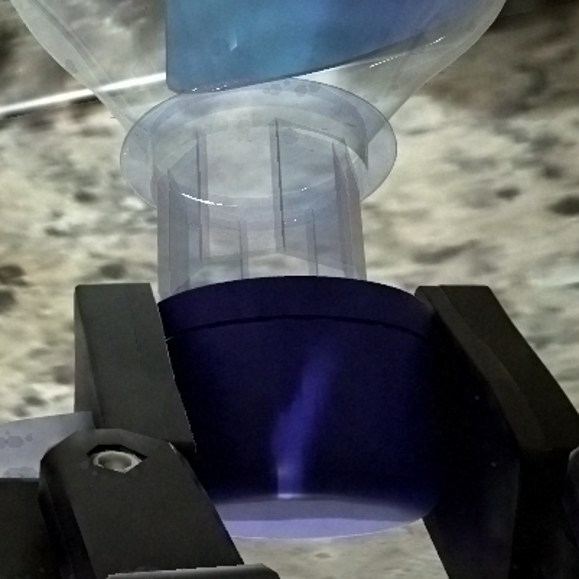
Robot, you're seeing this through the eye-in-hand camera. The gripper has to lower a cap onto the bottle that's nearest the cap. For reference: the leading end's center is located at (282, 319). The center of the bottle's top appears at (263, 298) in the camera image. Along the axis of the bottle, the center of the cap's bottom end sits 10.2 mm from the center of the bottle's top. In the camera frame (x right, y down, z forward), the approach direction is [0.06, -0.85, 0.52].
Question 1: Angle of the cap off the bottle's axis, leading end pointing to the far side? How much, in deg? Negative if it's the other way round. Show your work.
If it were straight, the cap would be seen about 63° from end-on
It's seen about 73° from end-on
Its rear end leans 73 - 63 = 10° to the far side, so its leading end points to the near side
So: -10

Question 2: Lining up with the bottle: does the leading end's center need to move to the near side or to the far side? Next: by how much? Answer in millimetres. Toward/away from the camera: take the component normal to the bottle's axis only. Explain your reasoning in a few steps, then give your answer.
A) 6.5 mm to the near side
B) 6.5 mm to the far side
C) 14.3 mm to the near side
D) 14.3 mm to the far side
Leading end at (282, 319), bottle at (263, 298)
Gap along the axis ≈ 10.2 mm
Pushed straight on, it lands at (278, 234)
Its miss has a component of 63.0 px to the near side
Scale that way ≈ 4.4 px/mm
Offset = 63.0 / 4.4 = 14.3 mm
So: D
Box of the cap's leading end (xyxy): [141, 275, 430, 358]
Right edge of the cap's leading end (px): (429, 314)
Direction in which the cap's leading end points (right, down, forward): [0.03, -0.93, 0.36]
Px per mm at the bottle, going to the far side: 4.1
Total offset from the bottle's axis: 14.4 mm
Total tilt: 10°
